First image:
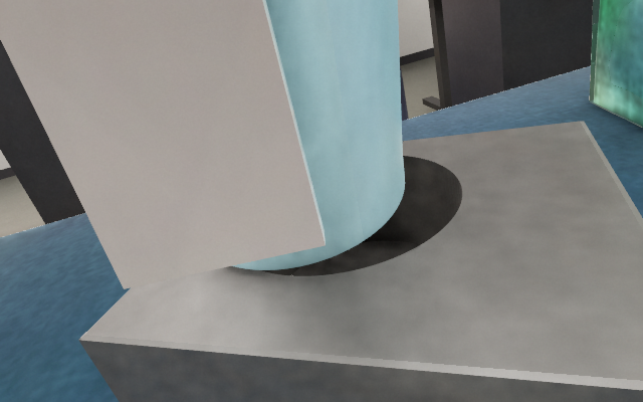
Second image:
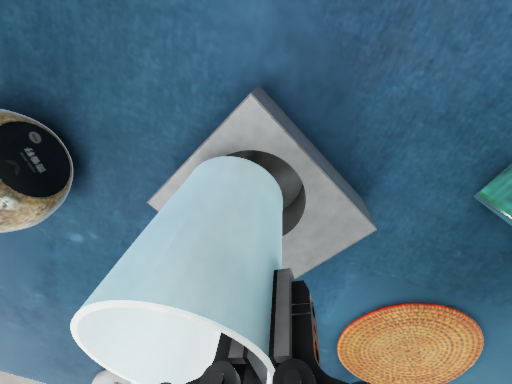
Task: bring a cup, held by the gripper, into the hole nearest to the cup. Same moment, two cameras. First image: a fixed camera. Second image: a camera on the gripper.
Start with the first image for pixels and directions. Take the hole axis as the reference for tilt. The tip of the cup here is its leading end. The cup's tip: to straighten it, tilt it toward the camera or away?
Toward, by 8.9°.
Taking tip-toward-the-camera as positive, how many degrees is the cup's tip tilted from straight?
-8.9 degrees
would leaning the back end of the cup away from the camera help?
yes
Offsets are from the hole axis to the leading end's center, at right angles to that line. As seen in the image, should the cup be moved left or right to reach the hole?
Right
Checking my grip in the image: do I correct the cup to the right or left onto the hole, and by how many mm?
Right, 12 mm
